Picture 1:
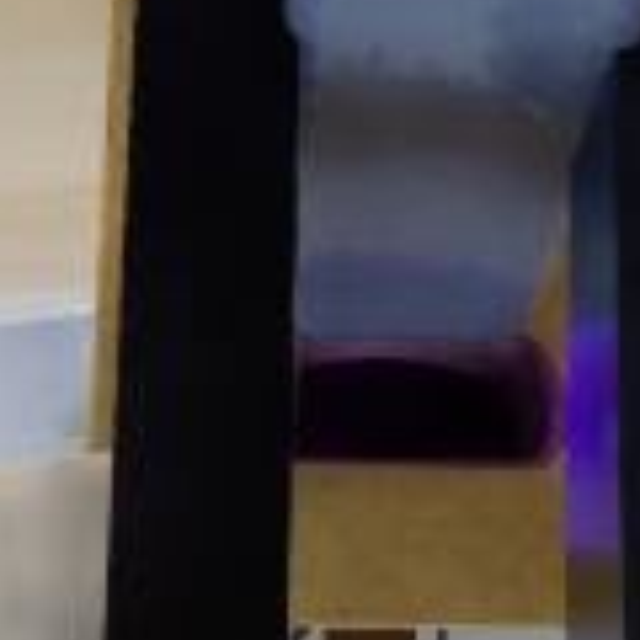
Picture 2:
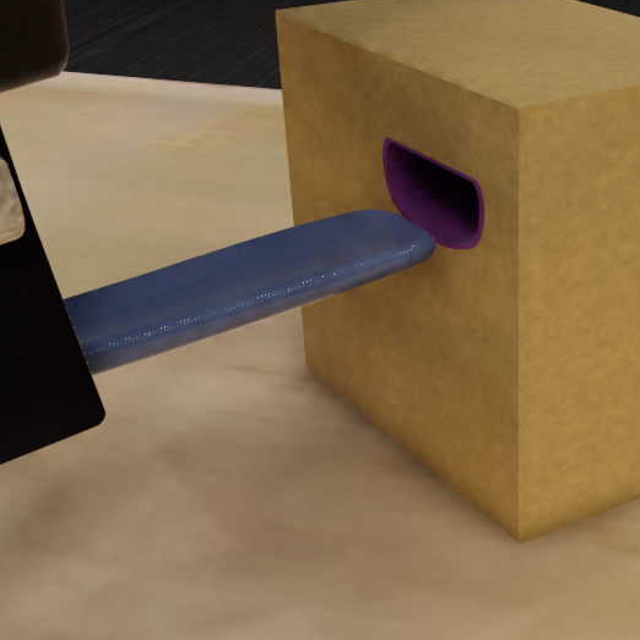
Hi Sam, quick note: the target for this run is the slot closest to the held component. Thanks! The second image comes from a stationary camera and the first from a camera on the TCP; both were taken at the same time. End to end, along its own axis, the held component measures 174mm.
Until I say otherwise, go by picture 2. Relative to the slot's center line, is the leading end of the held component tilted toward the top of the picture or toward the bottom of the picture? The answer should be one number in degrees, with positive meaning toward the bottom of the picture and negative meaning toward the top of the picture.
-5
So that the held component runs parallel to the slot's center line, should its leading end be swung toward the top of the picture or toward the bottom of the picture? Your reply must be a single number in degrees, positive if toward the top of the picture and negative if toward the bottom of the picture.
-5
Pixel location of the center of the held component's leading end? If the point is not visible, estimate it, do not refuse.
[420, 230]
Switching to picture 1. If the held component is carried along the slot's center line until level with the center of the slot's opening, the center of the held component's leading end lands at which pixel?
[393, 327]
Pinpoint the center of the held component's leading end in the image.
[394, 324]
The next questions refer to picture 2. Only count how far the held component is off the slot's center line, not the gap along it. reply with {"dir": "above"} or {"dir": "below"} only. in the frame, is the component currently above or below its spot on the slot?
{"dir": "below"}
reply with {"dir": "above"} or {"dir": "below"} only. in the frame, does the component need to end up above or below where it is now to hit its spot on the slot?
{"dir": "above"}
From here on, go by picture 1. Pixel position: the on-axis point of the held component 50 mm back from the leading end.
[435, 116]
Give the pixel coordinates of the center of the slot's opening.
[387, 383]
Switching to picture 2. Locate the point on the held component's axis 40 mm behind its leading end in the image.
[139, 323]
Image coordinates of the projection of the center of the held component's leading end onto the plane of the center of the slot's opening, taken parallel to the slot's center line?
[431, 228]
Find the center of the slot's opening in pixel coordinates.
[431, 200]
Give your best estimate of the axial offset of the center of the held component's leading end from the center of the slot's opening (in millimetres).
1.6 mm
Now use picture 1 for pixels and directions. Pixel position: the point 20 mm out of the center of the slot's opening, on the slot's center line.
[395, 353]
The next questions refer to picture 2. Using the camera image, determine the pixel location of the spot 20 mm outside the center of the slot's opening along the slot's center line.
[296, 229]
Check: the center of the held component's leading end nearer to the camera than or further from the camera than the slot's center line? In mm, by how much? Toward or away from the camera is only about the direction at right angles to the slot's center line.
further, 1.9 mm
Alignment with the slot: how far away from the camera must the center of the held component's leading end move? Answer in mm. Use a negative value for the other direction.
-1.9
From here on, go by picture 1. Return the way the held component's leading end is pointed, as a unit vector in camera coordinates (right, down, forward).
[-0.10, 0.31, 0.95]
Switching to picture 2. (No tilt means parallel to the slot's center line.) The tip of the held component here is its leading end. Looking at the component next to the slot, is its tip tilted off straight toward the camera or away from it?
Its tip is tilted off toward the camera.
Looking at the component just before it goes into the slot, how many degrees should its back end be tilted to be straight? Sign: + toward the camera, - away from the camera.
+3°
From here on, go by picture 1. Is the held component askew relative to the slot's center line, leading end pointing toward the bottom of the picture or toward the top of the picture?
down
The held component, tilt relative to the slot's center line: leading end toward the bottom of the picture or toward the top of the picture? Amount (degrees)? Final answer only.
down, 5°
